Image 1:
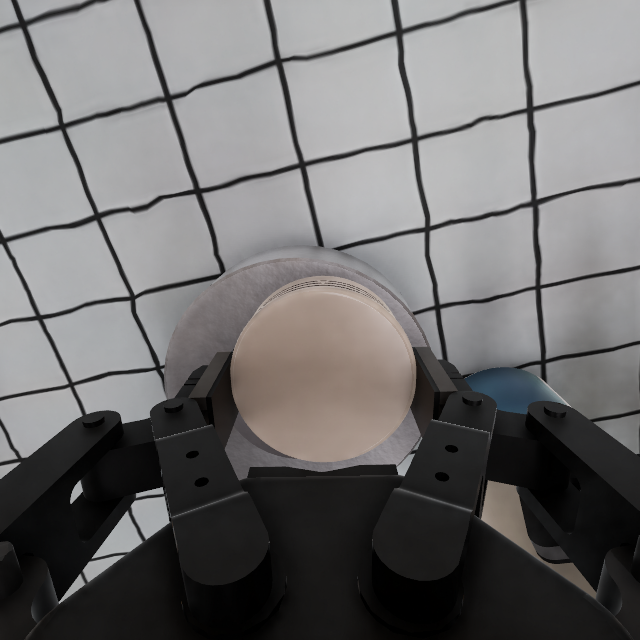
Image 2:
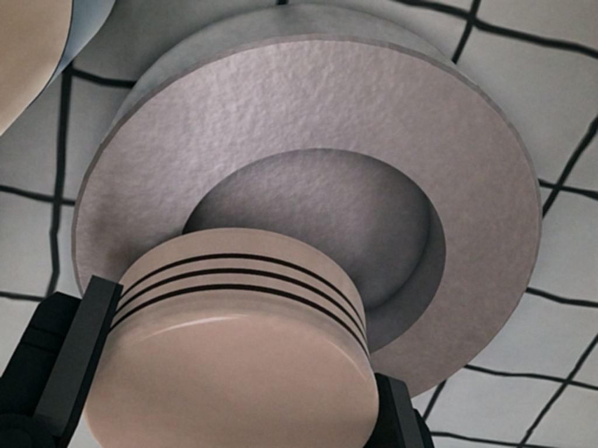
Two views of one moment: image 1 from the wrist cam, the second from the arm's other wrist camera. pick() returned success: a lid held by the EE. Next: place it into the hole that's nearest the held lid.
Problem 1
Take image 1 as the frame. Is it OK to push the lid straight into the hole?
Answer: No. Tilt the lid's tail end 5° away from the viewer, pivoting on its leading end. Move the lid 8.4 mm to the left and 21.2 mm away from the viewer. Then guide it straight in.
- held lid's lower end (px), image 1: (323, 354)
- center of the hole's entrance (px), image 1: (299, 393)
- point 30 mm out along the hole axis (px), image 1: (293, 434)
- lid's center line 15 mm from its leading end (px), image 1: (323, 368)
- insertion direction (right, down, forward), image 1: [0.02, -0.33, 0.94]
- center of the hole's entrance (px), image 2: (312, 271)
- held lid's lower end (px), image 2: (239, 328)
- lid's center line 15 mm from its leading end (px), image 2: (235, 376)
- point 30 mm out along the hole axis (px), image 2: (326, 359)
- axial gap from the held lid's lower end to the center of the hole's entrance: 5.4 mm
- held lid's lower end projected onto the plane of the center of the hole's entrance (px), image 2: (239, 314)
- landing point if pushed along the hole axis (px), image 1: (323, 349)

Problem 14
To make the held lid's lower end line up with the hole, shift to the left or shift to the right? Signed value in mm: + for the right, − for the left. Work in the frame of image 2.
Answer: 19.2
